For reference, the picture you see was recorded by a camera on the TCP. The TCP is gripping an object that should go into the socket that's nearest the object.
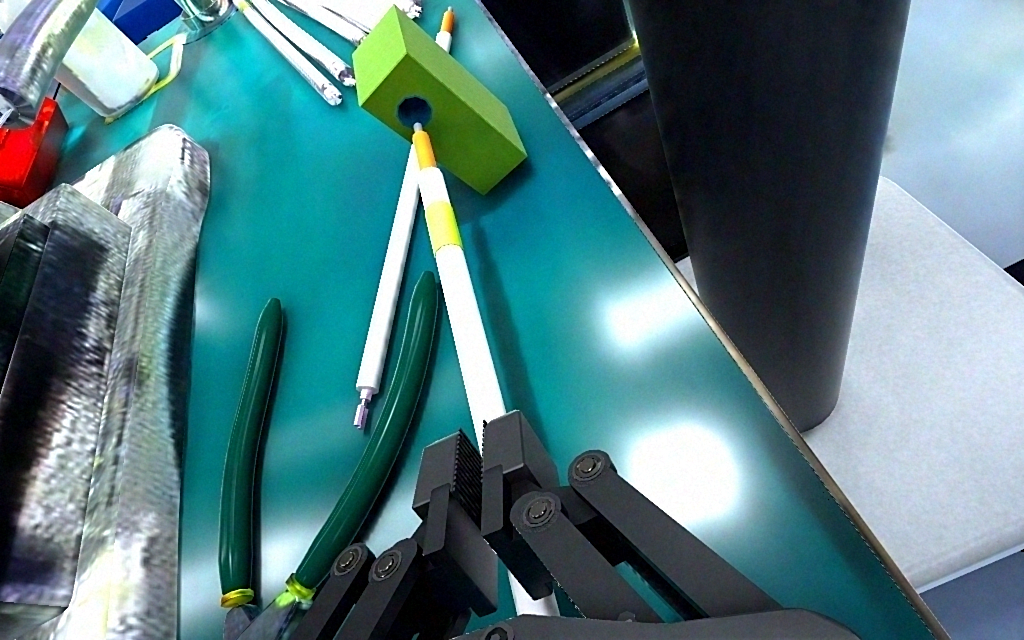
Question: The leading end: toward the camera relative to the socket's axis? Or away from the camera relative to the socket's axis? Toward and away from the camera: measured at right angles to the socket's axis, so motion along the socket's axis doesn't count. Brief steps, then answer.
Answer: Leading end at [417, 125], socket at [414, 112]
Gap along the axis ≈ 1.5 mm
Pushed straight in, it lands at [416, 122]
Its miss has a component of 10.7 px away from the camera
Scale that way ≈ 2.77 px/mm
Offset = 10.7 / 2.77 = 3.9 mm
Answer: away
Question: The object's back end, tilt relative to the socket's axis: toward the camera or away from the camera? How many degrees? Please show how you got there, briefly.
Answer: Leading end at [417, 125]
50 mm back along its center line: [444, 235]
If it were straight, that would be at [441, 226]
The difference has a component of 9.0 px away from the camera
At about 2.67 px/mm, that's 9.0 / 2.67 = 3.4 mm
Its back end leans asin(3.4 / 50) = 4° that way, so its leading end points toward the camera
Answer: away, 4°
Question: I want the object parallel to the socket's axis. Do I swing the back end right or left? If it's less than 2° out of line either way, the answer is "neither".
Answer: neither
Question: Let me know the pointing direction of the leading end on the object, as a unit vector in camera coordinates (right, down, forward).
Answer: [-0.24, -0.81, 0.54]
